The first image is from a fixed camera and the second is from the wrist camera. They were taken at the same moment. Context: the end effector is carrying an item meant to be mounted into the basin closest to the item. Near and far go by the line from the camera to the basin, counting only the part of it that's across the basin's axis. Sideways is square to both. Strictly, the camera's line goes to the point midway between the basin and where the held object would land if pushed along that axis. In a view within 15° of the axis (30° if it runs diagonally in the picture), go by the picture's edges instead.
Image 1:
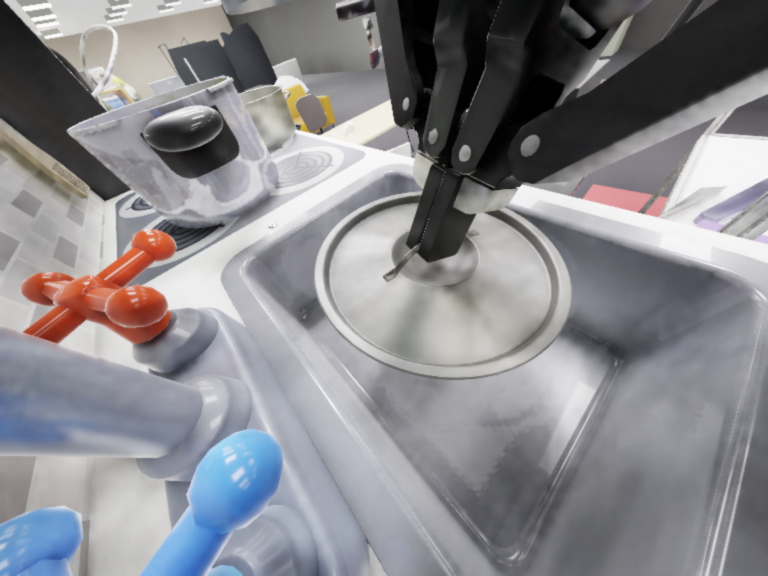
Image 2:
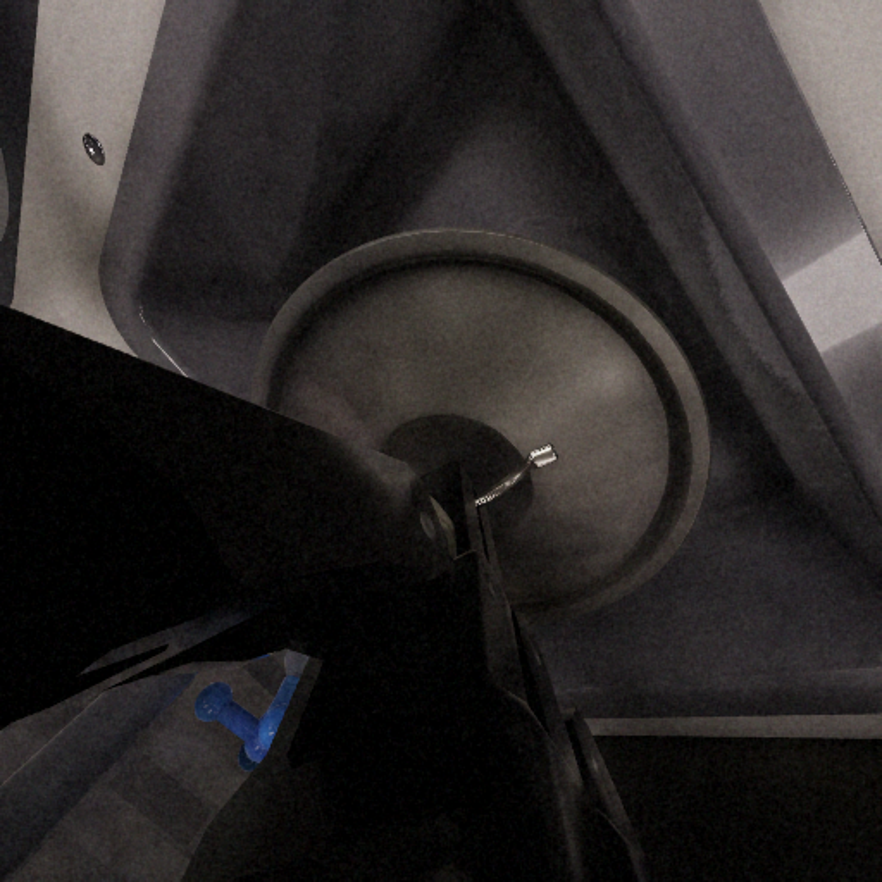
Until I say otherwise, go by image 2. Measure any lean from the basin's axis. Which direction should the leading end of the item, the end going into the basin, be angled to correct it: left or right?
right

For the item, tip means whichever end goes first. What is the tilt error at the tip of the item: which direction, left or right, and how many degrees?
Left, 7°

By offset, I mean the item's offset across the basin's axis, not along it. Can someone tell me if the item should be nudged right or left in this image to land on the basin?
It should be nudged left.

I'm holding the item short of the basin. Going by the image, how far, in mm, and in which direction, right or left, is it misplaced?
2 mm, right

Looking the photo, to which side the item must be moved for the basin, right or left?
Left
